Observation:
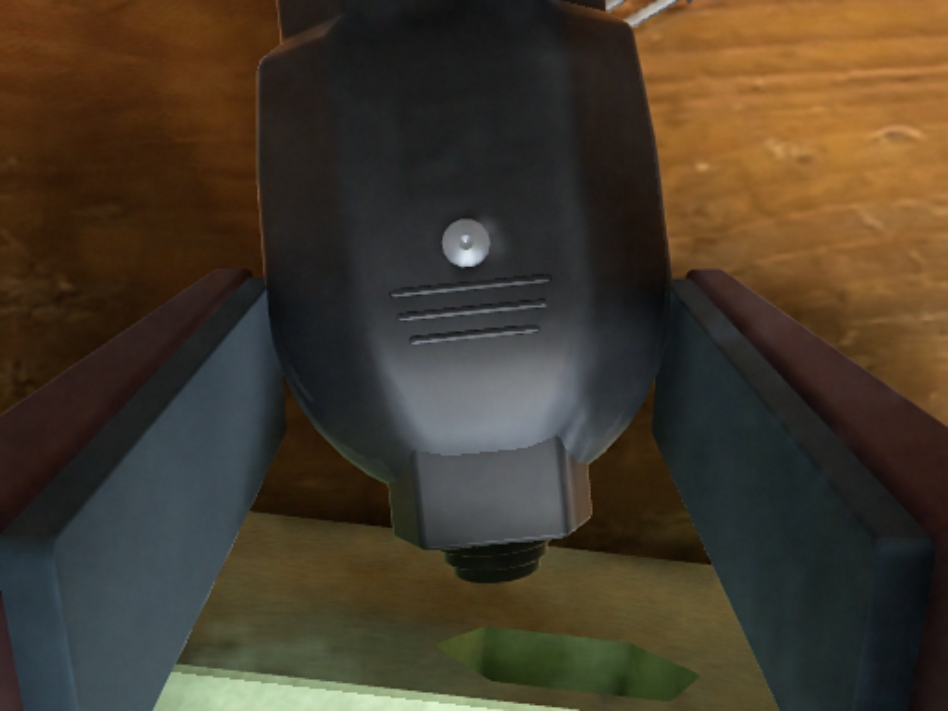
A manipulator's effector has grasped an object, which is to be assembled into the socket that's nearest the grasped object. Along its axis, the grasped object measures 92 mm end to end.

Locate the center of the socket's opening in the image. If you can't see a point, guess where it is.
[567, 659]
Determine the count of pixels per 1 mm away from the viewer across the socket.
2.7
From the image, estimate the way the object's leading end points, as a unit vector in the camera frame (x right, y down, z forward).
[0.10, 0.99, 0.05]
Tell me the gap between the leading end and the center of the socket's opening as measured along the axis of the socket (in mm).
6 mm
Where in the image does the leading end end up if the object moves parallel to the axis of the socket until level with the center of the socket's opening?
[491, 624]
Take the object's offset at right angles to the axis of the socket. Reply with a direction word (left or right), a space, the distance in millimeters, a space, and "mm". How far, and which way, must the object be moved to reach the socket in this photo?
right 8 mm
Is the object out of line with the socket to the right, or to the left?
left
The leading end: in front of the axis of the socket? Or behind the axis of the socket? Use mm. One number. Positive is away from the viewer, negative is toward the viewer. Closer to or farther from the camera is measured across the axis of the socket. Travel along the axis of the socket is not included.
10
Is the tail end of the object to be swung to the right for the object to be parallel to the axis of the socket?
yes
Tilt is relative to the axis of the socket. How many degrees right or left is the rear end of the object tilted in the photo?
12° left.
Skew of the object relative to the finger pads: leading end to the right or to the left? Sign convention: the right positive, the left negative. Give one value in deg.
6
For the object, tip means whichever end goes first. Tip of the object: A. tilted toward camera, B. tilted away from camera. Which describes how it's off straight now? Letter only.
B
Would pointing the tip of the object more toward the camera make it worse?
No
